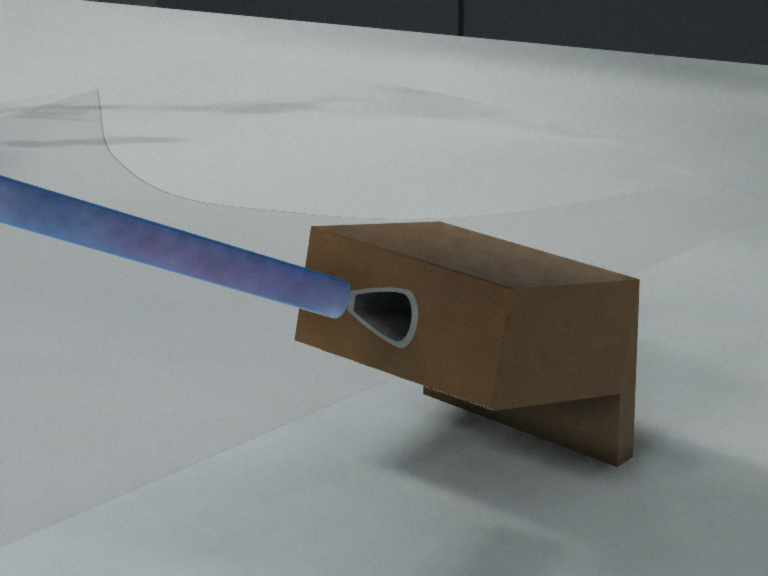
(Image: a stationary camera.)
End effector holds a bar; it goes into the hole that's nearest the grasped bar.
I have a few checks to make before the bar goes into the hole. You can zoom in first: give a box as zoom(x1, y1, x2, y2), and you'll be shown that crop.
zoom(180, 140, 470, 430)
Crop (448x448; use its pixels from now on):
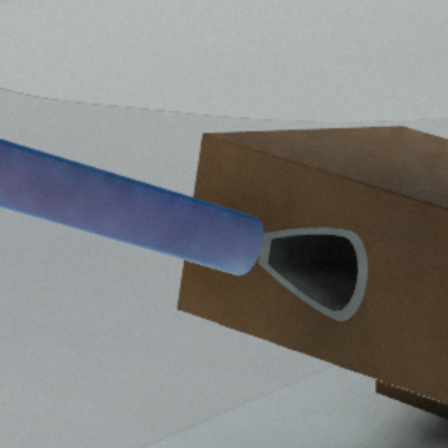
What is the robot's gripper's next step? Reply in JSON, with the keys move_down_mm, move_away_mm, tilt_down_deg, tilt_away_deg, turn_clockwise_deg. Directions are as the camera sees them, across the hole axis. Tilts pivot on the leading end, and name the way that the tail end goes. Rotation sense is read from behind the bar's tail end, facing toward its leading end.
{"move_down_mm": 4.2, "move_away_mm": 1.5, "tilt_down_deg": 15, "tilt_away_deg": -2, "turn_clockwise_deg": 0}
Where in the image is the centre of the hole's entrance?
[312, 265]
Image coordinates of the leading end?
[226, 238]
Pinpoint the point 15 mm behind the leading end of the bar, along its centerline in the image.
[139, 213]
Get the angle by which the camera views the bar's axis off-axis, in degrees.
46
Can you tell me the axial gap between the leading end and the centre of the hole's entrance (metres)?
0.0175
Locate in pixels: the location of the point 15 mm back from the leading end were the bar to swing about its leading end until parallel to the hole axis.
[141, 244]
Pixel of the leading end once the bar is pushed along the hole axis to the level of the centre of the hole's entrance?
[319, 232]
